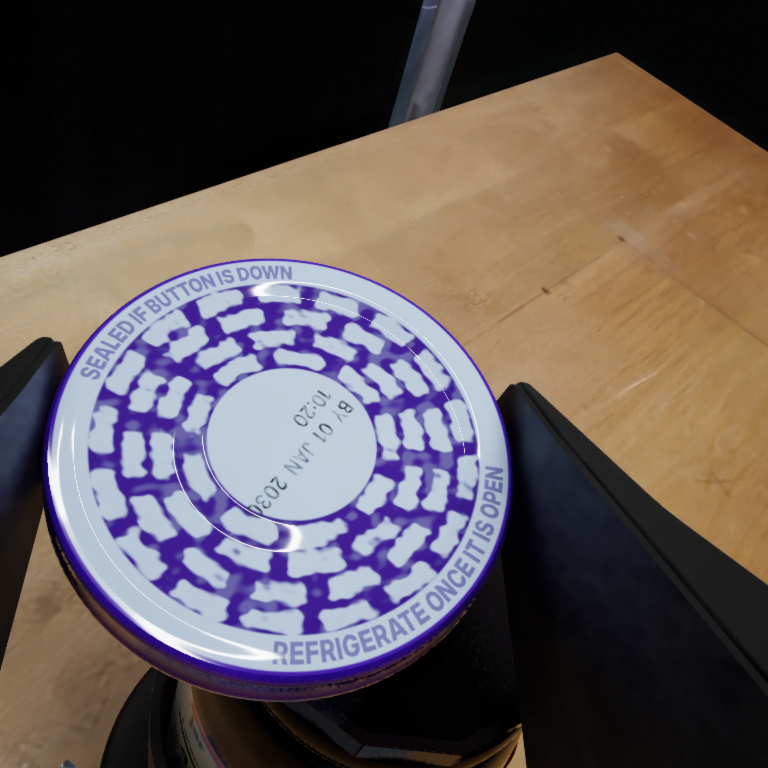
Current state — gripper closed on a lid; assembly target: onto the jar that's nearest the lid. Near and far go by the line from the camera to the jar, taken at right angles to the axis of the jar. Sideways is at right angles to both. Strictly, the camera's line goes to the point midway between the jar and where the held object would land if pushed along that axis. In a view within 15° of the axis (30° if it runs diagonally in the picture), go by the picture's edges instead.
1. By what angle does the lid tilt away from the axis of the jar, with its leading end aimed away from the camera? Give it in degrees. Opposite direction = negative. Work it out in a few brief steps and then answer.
Leading end at (287, 462)
10 mm back along its center line: (296, 430)
If it were straight, that would be at (300, 422)
The difference has a component of 9.0 px nearer to the camera
At about 5.83 px/mm, that's 9.0 / 5.83 = 1.5 mm
Its top leans asin(1.5 / 10) = 9° that way, so its leading end points further from the camera
So: 9
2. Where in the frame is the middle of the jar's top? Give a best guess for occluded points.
(413, 572)
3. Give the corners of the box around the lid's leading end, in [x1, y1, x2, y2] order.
[45, 283, 501, 702]
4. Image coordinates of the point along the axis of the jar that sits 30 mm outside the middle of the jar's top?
(473, 480)
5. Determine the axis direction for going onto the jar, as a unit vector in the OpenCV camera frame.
[-0.27, 0.63, 0.73]
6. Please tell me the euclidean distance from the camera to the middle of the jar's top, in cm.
14.1 cm
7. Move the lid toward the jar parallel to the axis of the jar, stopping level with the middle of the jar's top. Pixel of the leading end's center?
(262, 541)
